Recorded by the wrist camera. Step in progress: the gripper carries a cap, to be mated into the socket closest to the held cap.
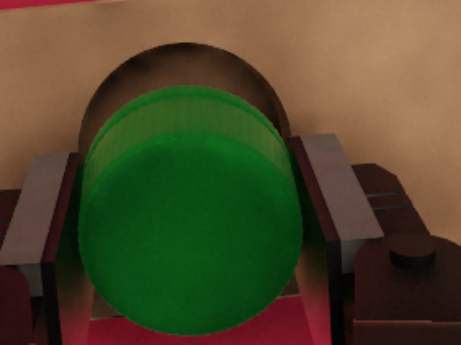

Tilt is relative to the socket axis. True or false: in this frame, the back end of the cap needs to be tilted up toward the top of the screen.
True
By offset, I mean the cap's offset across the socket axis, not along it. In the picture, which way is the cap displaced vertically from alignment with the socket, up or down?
Down
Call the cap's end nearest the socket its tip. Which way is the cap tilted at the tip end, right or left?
Right
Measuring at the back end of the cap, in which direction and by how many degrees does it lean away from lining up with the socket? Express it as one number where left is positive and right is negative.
+2°
